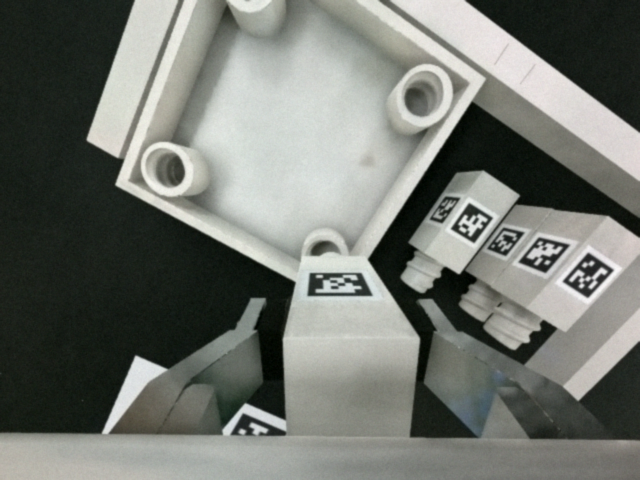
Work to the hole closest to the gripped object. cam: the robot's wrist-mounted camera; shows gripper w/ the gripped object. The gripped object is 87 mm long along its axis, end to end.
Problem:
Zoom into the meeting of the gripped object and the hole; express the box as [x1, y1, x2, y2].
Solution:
[230, 180, 410, 360]
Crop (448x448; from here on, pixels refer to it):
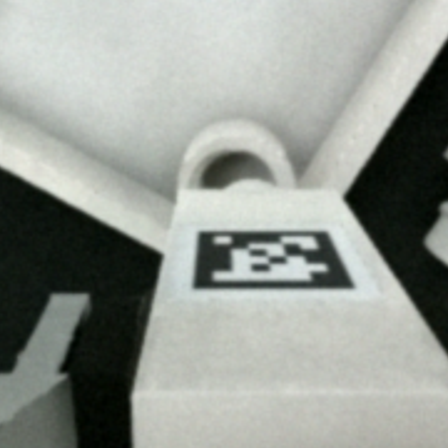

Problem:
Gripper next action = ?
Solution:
Shift the gripped object 3.6 mm to the left and 1.3 mm nearer to the camera. Then push it straight in.
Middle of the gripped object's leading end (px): [250, 218]
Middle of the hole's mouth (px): [233, 191]
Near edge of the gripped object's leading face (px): [247, 178]
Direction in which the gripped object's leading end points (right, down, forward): [-0.01, -0.22, 0.98]
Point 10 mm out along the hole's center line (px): [234, 203]
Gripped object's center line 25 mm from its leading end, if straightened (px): [256, 262]
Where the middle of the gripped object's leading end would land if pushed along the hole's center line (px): [247, 194]
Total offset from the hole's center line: 3.9 mm
